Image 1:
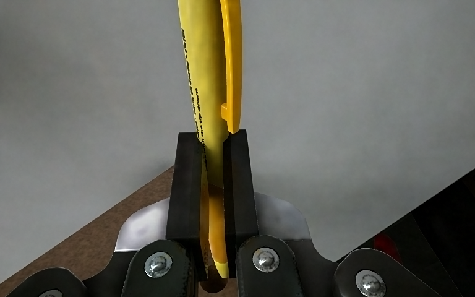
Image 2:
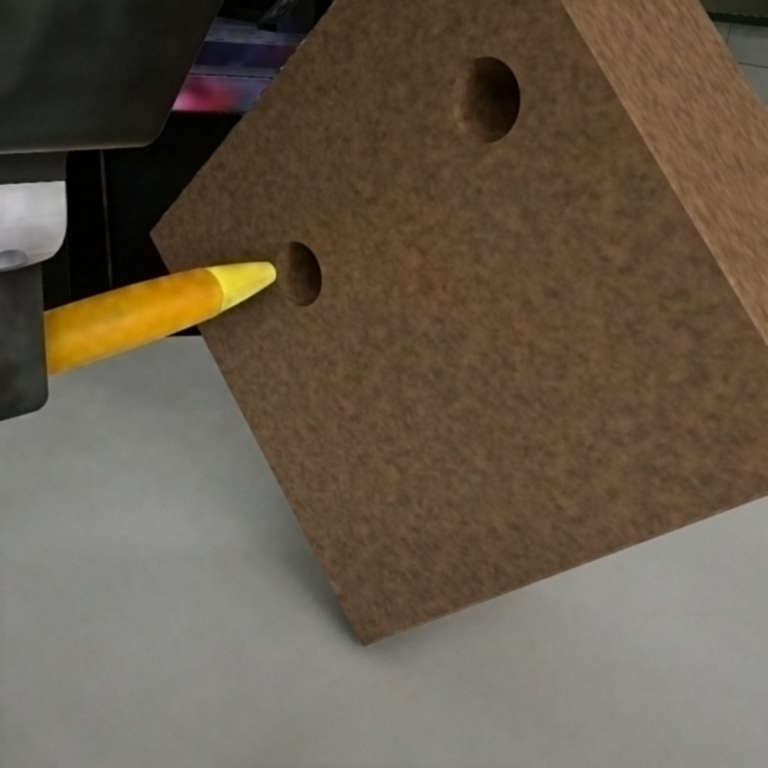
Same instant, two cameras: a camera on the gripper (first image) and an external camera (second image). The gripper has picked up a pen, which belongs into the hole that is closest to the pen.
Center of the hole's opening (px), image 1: (213, 278)
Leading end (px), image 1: (224, 274)
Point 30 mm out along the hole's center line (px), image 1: (207, 242)
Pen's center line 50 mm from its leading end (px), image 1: (218, 195)
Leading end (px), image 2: (269, 271)
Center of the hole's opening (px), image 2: (298, 274)
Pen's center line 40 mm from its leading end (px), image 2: (92, 329)
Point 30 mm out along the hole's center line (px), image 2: (174, 303)
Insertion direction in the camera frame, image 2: [0.65, -0.25, 0.72]
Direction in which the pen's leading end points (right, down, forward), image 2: [0.66, -0.32, 0.68]
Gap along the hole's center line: 2.8 mm
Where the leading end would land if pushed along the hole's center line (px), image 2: (279, 269)
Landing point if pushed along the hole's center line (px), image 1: (225, 277)
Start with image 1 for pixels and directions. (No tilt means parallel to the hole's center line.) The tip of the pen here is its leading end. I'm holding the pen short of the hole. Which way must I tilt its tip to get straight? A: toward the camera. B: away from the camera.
B
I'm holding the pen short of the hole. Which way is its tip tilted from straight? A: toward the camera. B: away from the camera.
A
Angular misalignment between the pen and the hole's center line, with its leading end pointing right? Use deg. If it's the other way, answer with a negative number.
-1
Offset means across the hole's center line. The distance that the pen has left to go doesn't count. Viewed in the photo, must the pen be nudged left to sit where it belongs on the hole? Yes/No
Yes
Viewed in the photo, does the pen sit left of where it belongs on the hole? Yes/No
No
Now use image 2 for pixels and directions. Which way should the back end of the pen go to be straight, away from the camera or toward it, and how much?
Toward the camera, 2 degrees.
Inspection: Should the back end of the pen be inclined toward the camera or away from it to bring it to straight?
The back end should be inclined 2° toward the camera.
